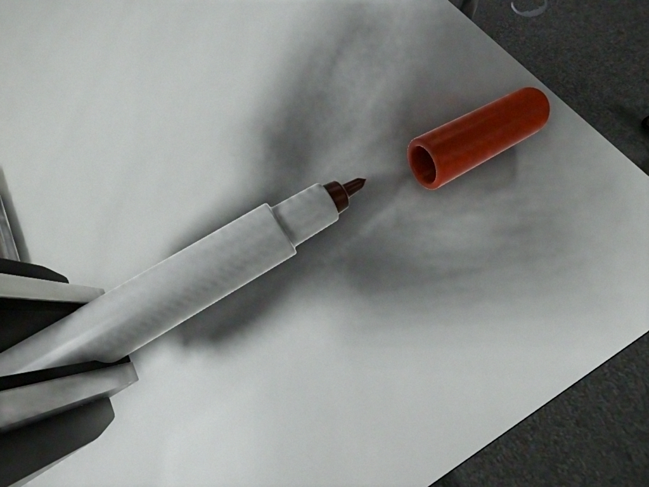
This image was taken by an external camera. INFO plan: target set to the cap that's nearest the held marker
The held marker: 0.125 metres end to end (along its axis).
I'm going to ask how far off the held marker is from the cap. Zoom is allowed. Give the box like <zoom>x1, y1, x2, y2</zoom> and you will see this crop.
<zoom>240, 40, 520, 320</zoom>
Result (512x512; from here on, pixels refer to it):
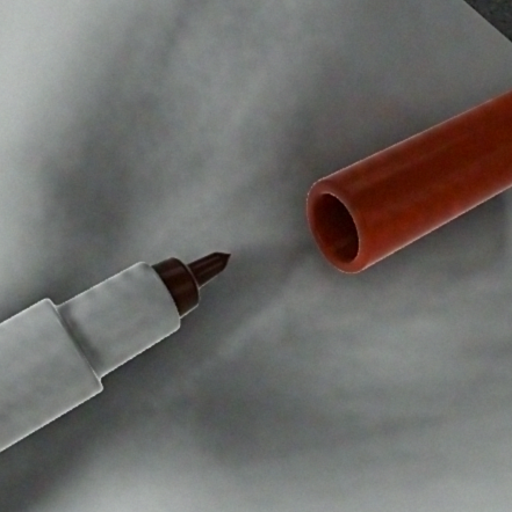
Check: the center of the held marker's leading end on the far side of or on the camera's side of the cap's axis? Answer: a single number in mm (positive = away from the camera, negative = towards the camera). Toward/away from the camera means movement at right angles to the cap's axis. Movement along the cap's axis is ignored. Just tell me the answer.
-7.8
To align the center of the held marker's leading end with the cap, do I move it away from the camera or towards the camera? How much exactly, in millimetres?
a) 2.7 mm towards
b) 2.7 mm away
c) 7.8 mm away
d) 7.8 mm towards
c
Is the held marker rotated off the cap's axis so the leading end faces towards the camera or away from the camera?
Away
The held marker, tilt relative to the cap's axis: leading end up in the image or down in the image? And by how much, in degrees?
3.0° up
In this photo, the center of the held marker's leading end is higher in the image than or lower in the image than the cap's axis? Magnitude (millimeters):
3.9 mm higher
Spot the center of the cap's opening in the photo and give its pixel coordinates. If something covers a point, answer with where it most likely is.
[333, 229]
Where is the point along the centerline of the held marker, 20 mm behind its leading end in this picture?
[113, 322]
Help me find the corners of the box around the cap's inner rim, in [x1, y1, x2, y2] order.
[312, 194, 357, 262]
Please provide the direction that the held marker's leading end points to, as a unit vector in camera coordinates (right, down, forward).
[0.85, -0.51, 0.11]
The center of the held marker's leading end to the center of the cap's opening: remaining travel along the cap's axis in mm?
19.4 mm
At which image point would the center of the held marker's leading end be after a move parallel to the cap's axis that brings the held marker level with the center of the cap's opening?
[347, 194]
